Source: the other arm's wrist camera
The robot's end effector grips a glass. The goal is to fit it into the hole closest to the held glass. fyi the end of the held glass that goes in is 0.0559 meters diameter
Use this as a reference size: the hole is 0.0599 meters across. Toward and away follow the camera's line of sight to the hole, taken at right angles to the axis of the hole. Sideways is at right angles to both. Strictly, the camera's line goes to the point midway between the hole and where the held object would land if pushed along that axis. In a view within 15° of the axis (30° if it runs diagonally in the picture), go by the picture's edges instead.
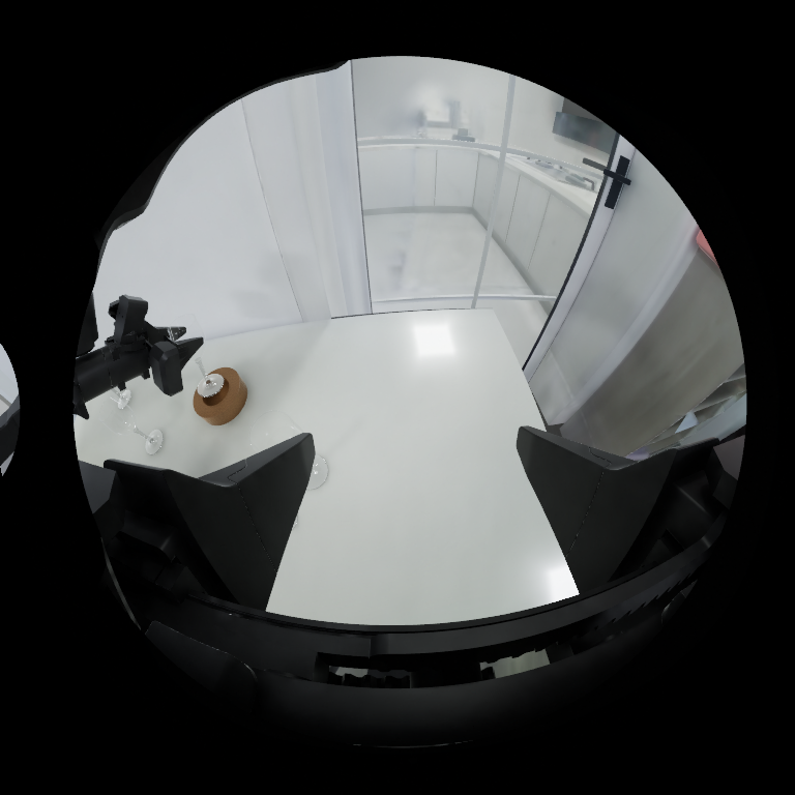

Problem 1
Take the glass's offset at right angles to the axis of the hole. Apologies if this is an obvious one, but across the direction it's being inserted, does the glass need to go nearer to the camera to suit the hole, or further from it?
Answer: nearer

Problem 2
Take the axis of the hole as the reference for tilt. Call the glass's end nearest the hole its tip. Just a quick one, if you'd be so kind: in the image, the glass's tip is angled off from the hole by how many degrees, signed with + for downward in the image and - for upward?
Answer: +11°

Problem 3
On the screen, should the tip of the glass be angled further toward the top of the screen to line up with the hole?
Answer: Yes
